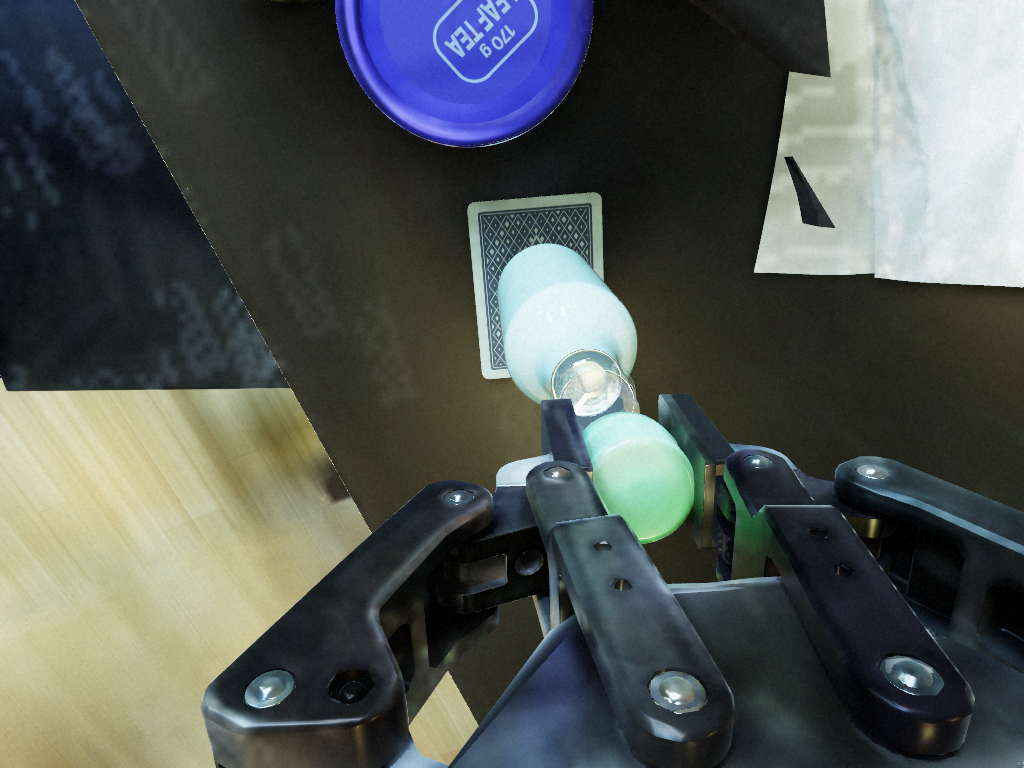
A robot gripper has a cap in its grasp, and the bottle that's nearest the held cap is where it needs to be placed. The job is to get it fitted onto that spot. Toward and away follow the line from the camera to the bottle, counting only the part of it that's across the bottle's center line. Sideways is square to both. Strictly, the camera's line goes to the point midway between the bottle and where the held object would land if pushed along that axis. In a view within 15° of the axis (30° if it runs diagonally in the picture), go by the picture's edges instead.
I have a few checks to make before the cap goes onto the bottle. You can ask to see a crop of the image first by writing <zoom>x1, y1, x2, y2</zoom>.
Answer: <zoom>490, 300, 730, 540</zoom>
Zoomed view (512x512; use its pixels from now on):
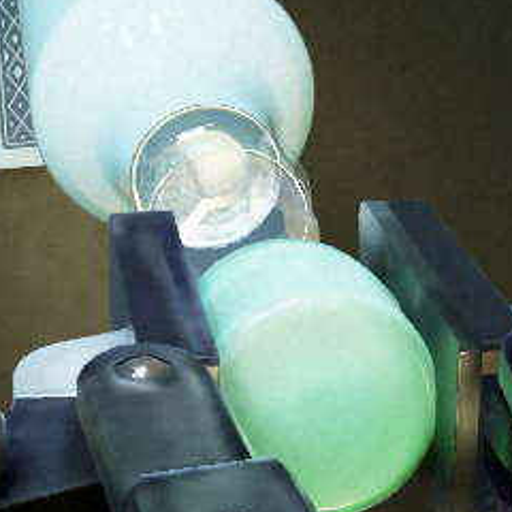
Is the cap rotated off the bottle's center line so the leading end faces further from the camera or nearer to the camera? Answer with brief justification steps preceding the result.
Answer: Leading end at (283, 348)
20 mm back along its center line: (319, 409)
If it were straight, that would be at (324, 439)
The difference has a component of 28.5 px nearer to the camera
At about 8.68 px/mm, that's 28.5 / 8.68 = 3.3 mm
Its tail end leans asin(3.3 / 20) = 9° that way, so its leading end points further from the camera
=> further
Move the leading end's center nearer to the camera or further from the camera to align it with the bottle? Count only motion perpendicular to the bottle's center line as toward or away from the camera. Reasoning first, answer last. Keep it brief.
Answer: Leading end at (283, 348), bottle at (244, 264)
Gap along the axis ≈ 19.5 mm
Pushed straight on, it lands at (251, 276)
Its miss has a component of 13.6 px further from the camera
Scale that way ≈ 7.22 px/mm
Offset = 13.6 / 7.22 = 1.9 mm
=> nearer
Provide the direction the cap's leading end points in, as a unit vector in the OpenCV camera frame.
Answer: [-0.02, -0.19, 0.98]
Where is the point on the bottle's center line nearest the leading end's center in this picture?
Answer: (275, 335)
